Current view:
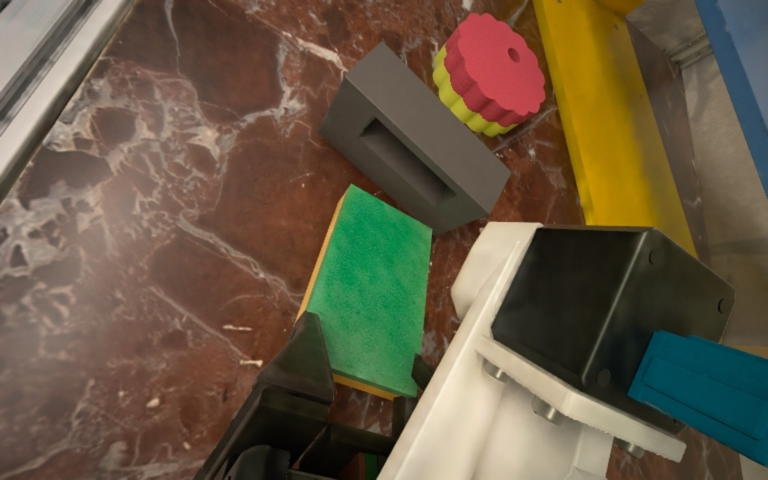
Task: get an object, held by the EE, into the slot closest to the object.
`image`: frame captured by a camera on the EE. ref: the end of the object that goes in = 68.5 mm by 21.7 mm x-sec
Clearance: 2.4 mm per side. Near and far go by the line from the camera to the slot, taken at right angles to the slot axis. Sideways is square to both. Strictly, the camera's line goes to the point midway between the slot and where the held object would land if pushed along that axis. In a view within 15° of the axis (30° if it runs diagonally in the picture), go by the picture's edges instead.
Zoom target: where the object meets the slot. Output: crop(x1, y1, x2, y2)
crop(140, 30, 510, 400)
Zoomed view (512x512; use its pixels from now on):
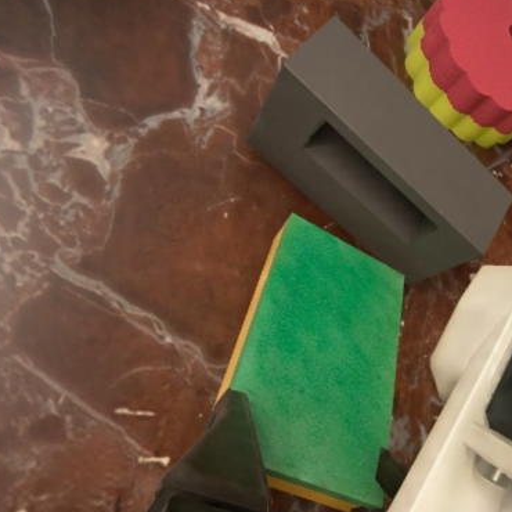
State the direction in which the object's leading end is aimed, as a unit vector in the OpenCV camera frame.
[0.16, -0.77, 0.62]
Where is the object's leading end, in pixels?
[340, 256]
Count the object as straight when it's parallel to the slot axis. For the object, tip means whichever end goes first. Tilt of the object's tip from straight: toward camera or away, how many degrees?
Away, 16°
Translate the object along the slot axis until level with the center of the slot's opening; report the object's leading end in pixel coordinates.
[360, 228]
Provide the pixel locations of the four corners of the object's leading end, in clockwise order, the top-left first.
[292, 211], [404, 275], [381, 293], [274, 236]
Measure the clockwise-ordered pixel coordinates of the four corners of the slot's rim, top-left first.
[322, 116], [439, 227], [407, 245], [300, 147]
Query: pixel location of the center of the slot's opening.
[368, 186]
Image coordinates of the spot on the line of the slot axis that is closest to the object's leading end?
[346, 216]
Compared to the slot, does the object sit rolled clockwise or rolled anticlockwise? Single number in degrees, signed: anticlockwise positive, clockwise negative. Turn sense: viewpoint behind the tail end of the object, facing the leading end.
1
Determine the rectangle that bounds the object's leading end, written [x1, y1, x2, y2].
[274, 211, 404, 293]
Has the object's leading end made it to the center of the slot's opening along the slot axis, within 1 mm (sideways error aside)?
No
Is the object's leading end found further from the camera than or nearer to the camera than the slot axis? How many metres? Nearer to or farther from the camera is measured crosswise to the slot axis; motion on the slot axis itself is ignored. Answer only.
Further, 0.0326 m
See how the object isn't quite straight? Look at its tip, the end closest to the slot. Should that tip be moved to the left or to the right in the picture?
Right
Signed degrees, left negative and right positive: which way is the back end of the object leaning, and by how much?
+16°
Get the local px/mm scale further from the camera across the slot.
1.4
